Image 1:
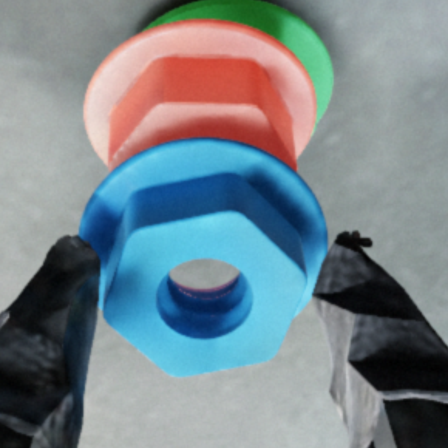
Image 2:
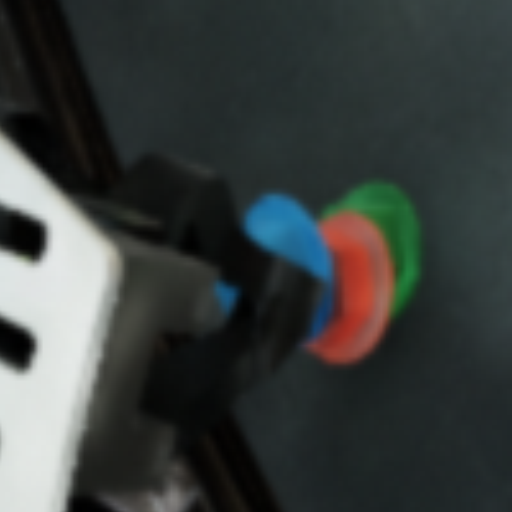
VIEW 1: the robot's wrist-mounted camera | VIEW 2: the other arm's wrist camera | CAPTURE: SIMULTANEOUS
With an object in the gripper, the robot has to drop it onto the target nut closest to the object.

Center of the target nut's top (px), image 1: (203, 171)
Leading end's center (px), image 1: (202, 245)
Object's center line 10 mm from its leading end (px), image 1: (204, 287)
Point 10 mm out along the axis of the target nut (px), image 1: (206, 223)
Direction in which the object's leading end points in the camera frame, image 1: [-0.02, -0.47, 0.88]
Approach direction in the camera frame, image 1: [-0.04, -0.70, 0.71]
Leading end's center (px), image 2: (288, 269)
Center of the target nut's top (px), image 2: (308, 292)
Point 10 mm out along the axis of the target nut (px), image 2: (278, 296)
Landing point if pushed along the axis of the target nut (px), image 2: (314, 267)
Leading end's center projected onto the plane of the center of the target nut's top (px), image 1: (200, 200)

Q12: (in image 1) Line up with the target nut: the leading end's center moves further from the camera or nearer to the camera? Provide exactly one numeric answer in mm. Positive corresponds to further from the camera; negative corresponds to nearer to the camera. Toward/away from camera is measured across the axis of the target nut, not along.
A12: -5.9

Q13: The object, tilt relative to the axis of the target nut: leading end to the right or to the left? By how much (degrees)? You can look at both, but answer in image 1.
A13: 0.2° right

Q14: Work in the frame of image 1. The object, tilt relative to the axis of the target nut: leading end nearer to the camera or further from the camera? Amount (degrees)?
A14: 16.6° further
